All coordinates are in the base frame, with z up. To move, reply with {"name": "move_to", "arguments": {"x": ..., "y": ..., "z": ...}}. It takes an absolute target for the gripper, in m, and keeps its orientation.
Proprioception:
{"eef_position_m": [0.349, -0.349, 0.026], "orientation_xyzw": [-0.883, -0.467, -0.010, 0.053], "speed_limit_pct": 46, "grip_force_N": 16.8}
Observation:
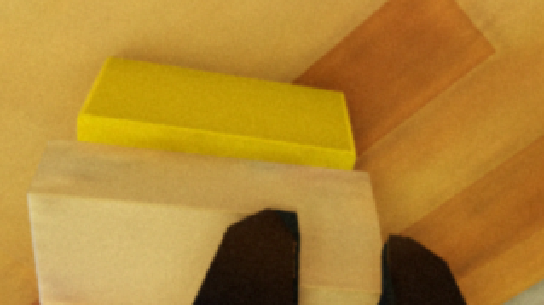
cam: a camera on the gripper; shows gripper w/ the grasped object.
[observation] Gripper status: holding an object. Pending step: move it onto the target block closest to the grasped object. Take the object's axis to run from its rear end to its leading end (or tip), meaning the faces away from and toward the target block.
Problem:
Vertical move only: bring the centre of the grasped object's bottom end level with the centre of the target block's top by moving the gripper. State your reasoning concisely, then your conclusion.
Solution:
Now at [0.349, -0.349, 0.026]
Move by [0.000, 0.000, -0.018]
x: 0.349 + 0.000 = 0.349
y: -0.349 + 0.000 = -0.349
z: 0.026 - 0.018 = 0.008
=> {"name": "move_to", "arguments": {"x": 0.349, "y": -0.349, "z": 0.008}}
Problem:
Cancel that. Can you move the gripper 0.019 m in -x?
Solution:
{"name": "move_to", "arguments": {"x": 0.330, "y": -0.349, "z": 0.026}}
